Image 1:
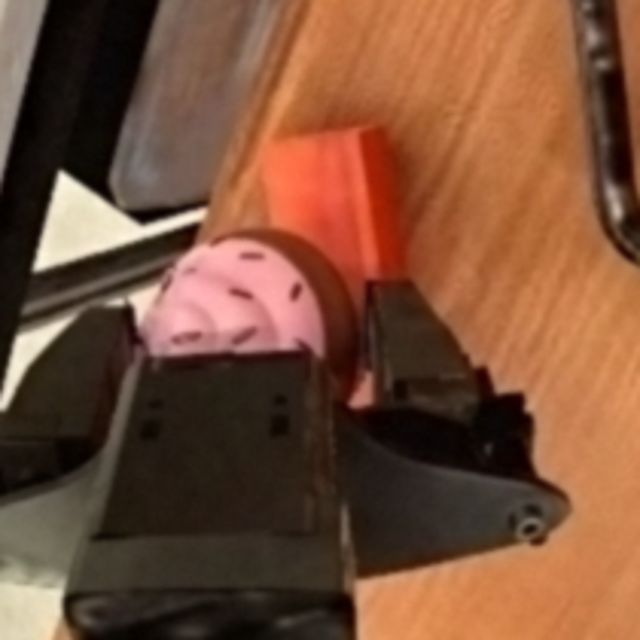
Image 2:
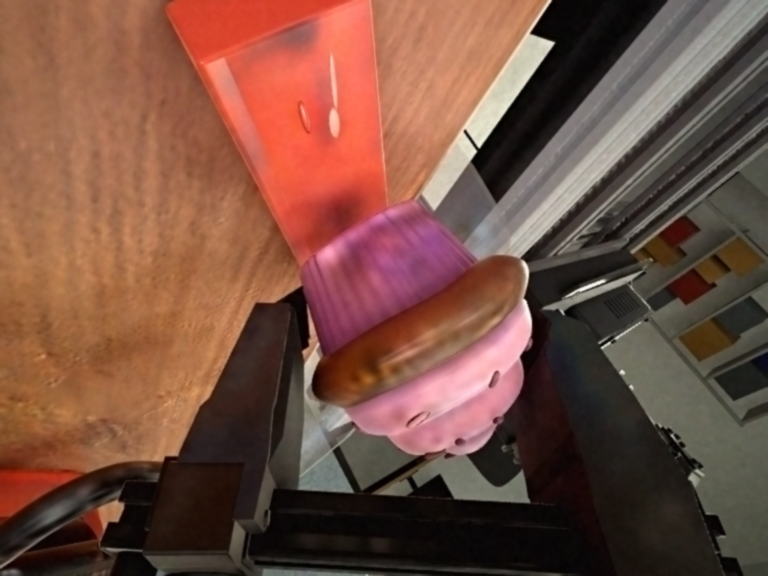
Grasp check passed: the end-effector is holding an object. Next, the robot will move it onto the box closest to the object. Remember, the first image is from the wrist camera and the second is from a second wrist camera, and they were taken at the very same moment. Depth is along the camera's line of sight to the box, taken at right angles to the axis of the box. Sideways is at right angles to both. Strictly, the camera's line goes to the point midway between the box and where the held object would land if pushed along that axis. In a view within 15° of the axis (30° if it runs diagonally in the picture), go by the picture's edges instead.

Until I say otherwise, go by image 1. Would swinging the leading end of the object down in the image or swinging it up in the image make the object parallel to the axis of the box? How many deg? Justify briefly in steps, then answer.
Leading end at (316, 351)
50 mm back along its center line: (170, 333)
If it were straight, that would be at (185, 429)
The difference has a component of 91.0 px up in the image
At about 5.25 px/mm, that's 91.0 / 5.25 = 17.3 mm
Its tail end leans asin(17.3 / 50) = 20° that way, so its leading end points down in the image
=> Up, 20 degrees
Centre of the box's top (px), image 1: (336, 328)
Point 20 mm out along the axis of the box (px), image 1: (293, 353)
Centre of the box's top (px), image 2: (336, 206)
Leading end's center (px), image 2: (356, 235)
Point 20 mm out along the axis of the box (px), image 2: (378, 271)
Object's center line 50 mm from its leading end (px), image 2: (473, 426)
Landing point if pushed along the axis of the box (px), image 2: (334, 200)
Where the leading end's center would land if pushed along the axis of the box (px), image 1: (338, 338)
